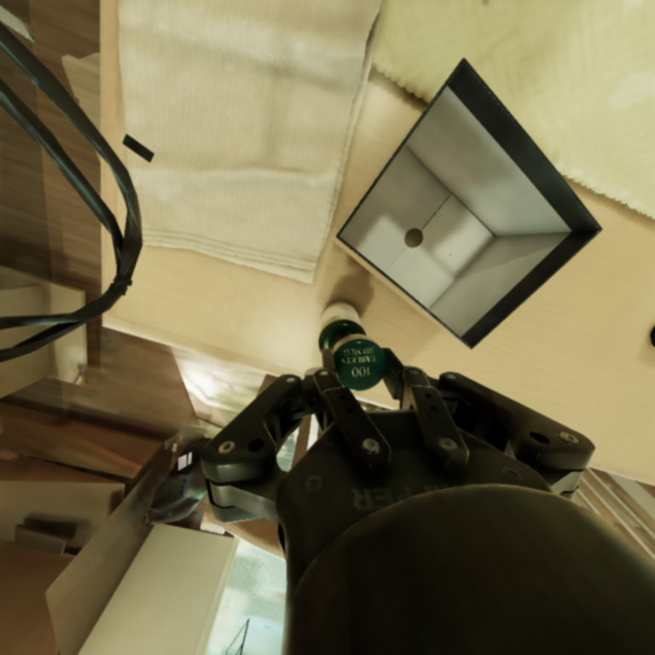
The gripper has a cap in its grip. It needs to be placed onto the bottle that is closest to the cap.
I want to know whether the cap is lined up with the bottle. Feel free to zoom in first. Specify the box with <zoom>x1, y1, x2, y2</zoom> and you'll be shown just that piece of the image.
<zoom>280, 280, 410, 410</zoom>
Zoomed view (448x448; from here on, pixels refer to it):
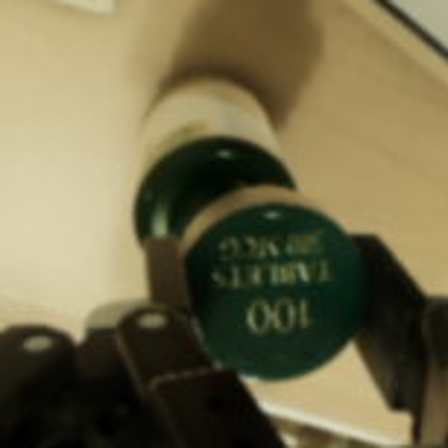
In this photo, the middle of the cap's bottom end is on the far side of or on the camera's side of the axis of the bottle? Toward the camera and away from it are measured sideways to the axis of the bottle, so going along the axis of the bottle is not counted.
camera's side
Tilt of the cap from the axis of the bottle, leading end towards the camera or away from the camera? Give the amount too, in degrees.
away, 6 degrees
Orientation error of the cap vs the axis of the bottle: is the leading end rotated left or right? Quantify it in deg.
left, 2 degrees
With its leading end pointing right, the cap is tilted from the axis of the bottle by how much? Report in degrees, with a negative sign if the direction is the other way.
-2
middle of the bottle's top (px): x=223, y=255
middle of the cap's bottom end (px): x=262, y=270
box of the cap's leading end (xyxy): [174, 186, 350, 349]
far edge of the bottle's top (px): x=233, y=304
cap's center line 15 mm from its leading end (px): x=273, y=298
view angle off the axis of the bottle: 27 degrees
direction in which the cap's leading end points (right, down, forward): [-0.02, -0.25, 0.97]
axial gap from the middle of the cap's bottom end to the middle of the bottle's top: 32.2 mm
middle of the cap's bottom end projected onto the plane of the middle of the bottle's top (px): x=247, y=211
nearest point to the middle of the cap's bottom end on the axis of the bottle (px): x=233, y=320
